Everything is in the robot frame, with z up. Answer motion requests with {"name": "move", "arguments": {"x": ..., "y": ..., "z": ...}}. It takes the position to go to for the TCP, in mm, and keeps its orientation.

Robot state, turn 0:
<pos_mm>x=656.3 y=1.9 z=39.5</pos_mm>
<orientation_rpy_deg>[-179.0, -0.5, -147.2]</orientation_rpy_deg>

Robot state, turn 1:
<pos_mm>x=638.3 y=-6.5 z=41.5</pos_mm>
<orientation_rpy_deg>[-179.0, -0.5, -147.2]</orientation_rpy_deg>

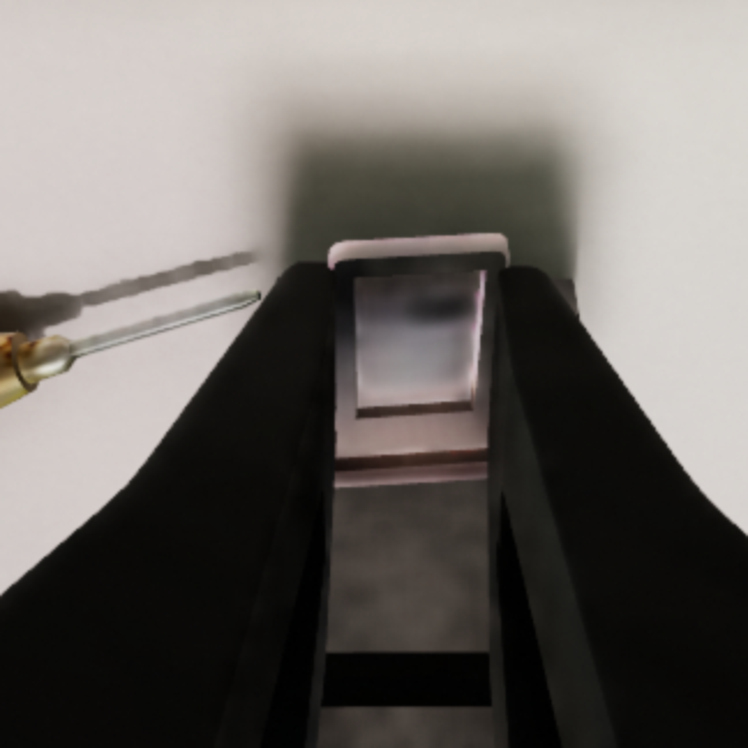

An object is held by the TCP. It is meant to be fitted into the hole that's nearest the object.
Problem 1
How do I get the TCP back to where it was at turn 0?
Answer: {"name": "move", "arguments": {"x": 656.3, "y": 1.9, "z": 39.5}}
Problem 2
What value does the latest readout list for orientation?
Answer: [-179.0, -0.5, -147.2]
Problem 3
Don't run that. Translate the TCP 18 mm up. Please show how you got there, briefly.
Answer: Now at x=638.3 y=-6.5 z=41.5
Move by x=0.0 y=0.0 z=18.0
x: 638.3 + 0.0 = 638.3
y: -6.5 + 0.0 = -6.5
z: 41.5 + 18.0 = 59.5
Answer: {"name": "move", "arguments": {"x": 638.3, "y": -6.5, "z": 59.5}}
